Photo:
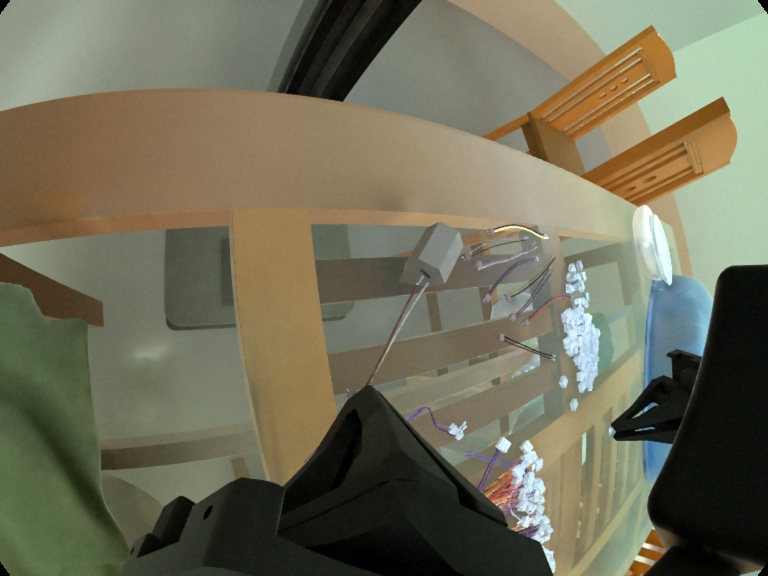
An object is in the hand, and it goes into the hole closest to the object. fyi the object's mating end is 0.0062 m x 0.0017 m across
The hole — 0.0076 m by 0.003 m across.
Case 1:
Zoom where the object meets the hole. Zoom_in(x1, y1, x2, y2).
zoom_in(370, 230, 470, 330)
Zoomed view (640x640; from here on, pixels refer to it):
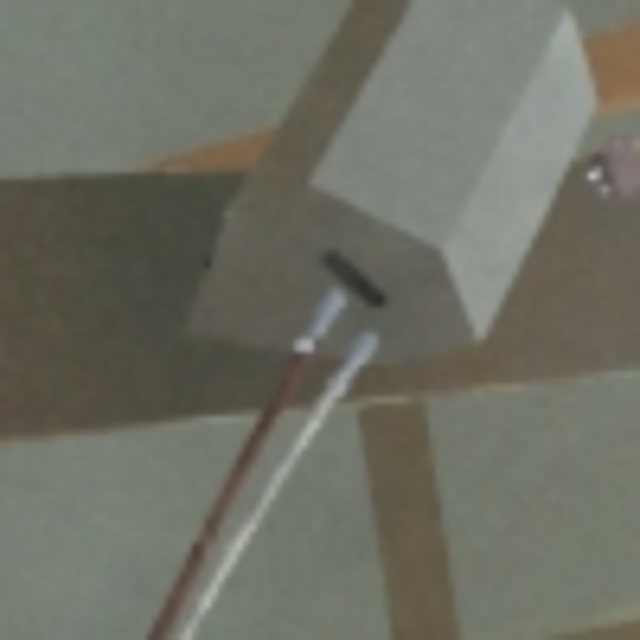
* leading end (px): (354, 313)
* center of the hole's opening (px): (352, 279)
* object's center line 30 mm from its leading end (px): (203, 580)
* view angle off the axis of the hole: 59°
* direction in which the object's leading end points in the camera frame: [0.46, -0.71, 0.54]
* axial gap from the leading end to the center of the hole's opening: 2.8 mm
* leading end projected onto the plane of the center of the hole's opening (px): (368, 288)
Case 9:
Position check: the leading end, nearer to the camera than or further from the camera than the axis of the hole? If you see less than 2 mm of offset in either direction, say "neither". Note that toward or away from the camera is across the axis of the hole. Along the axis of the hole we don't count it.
neither
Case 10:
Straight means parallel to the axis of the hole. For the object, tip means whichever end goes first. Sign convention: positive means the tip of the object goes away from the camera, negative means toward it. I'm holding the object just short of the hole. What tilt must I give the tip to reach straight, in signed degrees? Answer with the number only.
-8
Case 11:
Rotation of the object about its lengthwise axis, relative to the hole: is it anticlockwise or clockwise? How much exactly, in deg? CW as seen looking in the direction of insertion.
Unclear from this view: probably between 22° clockwise and 19° anticlockwise. A closer look or another angle would help.
